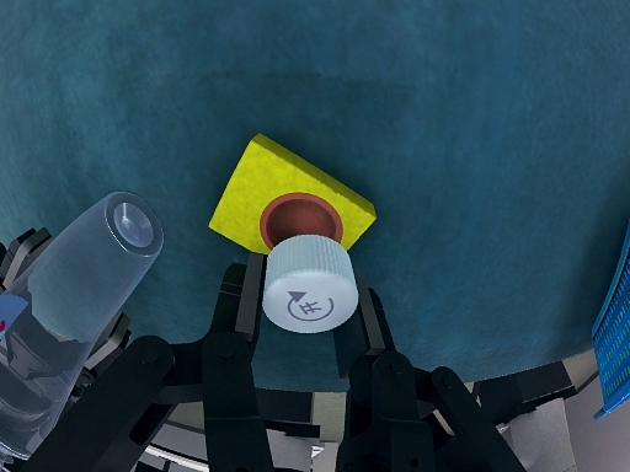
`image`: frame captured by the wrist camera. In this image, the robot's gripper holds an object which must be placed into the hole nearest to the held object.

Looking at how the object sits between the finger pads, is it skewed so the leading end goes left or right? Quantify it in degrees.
0°
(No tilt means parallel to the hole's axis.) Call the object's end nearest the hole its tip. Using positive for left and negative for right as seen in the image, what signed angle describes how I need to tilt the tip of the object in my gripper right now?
-8°
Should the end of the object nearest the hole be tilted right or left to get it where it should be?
right
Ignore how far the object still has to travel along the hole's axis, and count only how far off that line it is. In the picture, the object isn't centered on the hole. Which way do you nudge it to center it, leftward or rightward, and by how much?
Leftward, 5.7 mm
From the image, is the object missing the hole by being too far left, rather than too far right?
No
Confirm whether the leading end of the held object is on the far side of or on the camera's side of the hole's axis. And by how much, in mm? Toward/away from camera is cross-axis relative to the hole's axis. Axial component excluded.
3.1 mm to the camera's side
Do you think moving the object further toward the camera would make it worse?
Yes
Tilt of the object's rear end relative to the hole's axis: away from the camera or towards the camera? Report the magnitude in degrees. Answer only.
0°
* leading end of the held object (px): (308, 269)
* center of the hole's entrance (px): (300, 230)
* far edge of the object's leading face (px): (302, 297)
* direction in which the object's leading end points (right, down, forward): [-0.06, -0.57, 0.82]
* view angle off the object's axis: 42°
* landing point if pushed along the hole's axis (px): (313, 227)
